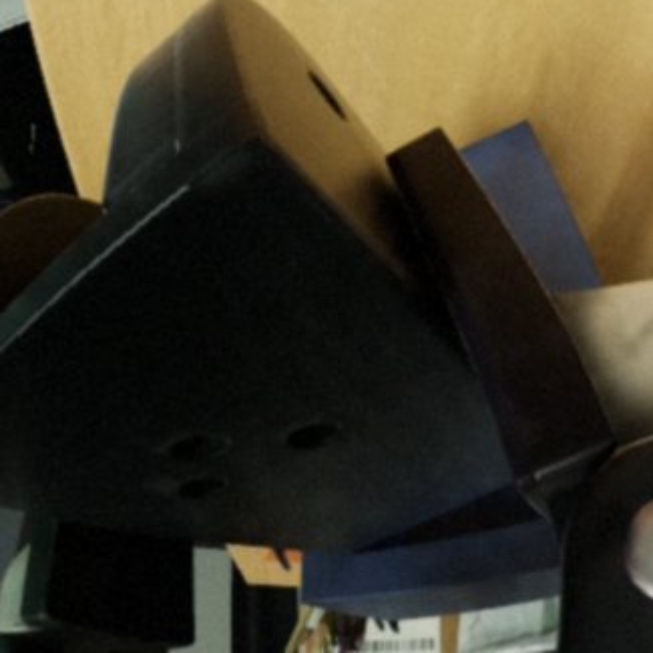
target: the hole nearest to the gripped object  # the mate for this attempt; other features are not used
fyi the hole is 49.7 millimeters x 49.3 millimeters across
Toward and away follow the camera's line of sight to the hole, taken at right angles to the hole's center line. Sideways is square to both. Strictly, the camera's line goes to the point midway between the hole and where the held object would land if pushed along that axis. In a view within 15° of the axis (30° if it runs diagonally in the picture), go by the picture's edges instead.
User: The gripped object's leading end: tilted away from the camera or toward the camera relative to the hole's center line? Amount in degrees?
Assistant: Away, 9 deg

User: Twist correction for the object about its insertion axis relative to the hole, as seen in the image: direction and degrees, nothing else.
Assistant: clockwise 11°

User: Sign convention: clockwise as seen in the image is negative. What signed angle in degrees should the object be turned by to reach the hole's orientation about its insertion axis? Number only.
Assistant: -11

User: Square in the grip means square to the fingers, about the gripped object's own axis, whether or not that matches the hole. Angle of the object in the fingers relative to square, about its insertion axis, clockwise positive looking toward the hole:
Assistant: -3°

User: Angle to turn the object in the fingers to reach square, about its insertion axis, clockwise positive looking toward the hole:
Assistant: +3°

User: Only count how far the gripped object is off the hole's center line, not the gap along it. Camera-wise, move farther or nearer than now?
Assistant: Farther

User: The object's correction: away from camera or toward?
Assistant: Away from the camera.

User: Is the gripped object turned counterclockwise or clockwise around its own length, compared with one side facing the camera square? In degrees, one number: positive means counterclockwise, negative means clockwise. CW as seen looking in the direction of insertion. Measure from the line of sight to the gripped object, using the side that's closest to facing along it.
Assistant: -33

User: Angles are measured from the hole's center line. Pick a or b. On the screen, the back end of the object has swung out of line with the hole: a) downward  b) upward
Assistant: a
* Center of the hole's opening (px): (438, 438)
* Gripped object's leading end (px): (409, 407)
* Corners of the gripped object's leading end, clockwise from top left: (293, 366), (467, 266), (561, 459), (342, 554)
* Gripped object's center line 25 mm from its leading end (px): (345, 365)
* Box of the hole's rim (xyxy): [348, 321, 558, 555]
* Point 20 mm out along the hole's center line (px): (400, 403)
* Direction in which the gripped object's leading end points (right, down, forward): [0.53, 0.38, 0.76]

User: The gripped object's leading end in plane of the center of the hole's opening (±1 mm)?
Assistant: No
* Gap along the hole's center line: 25 mm
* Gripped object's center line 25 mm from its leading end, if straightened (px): (340, 343)
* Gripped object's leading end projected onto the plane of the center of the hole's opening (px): (456, 451)
